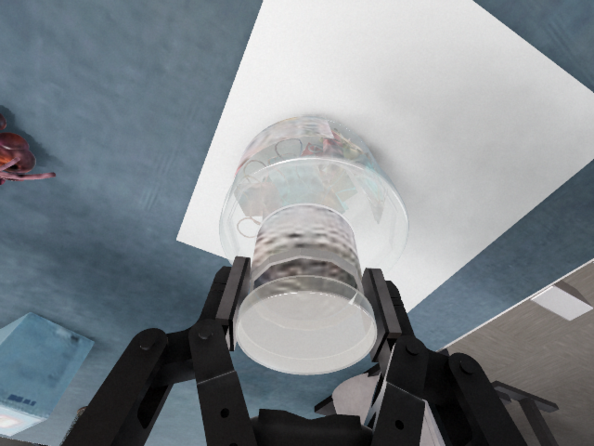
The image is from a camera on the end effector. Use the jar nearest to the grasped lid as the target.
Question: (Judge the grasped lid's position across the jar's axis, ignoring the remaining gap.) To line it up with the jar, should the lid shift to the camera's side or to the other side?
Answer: the camera's side
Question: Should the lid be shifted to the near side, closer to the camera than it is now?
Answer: Yes
